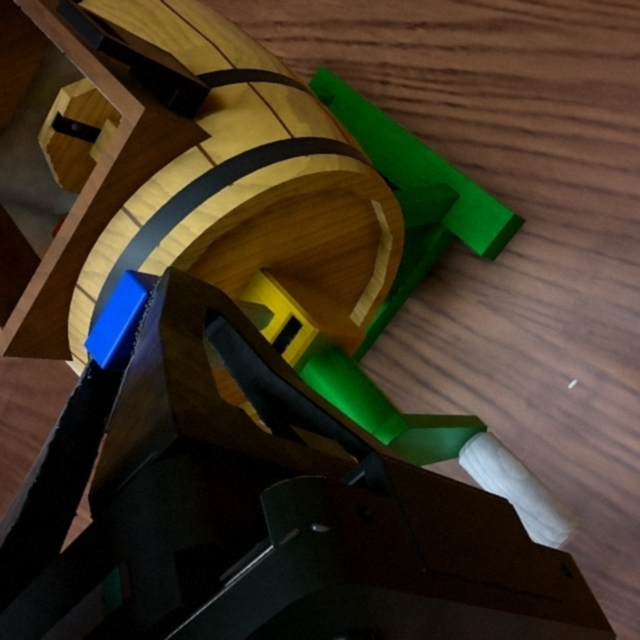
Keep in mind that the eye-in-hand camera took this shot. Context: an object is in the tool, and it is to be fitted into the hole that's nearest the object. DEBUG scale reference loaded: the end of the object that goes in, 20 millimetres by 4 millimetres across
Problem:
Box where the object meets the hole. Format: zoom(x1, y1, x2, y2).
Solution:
zoom(110, 200, 460, 550)
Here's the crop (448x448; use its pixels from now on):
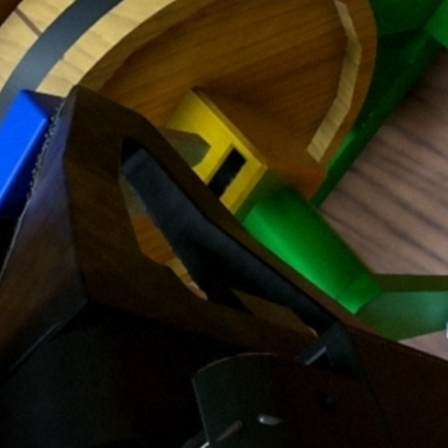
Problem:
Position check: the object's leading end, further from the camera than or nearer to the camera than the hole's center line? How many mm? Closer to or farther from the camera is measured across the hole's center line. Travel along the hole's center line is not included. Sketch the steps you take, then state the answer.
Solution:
Leading end at (187, 177), hole at (213, 188)
Gap along the axis ≈ 15.2 mm
Pushed straight in, it lands at (229, 182)
Its miss has a component of 15.4 px nearer to the camera
Scale that way ≈ 3.41 px/mm
Offset = 15.4 / 3.41 = 4.5 mm
Answer: 4.5 mm nearer
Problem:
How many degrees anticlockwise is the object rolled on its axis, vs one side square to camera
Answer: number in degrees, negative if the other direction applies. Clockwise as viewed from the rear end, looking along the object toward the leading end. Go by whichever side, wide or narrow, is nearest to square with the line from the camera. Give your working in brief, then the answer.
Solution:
Across its leading end, its midline runs from (165, 211) to (210, 142)
Square to the camera, that would run from (181, 220) to (193, 134)
So it's rolled about 31° clockwise
Answer: -31
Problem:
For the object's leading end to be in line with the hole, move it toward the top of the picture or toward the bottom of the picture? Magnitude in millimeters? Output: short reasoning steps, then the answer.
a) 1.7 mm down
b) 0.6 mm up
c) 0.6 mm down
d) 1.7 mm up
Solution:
Leading end at (187, 177), hole at (213, 188)
Gap along the axis ≈ 15.2 mm
Pushed straight in, it lands at (229, 182)
Its miss has a component of 7.4 px toward the top of the picture
Scale that way ≈ 4.32 px/mm
Offset = 7.4 / 4.32 = 1.7 mm
Answer: a
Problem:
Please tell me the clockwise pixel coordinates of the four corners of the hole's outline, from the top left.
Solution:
(231, 145), (245, 160), (195, 230), (182, 214)
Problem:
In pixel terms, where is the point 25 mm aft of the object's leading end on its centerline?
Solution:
(107, 166)
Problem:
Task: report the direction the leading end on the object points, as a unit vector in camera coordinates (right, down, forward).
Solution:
[0.56, 0.10, 0.82]
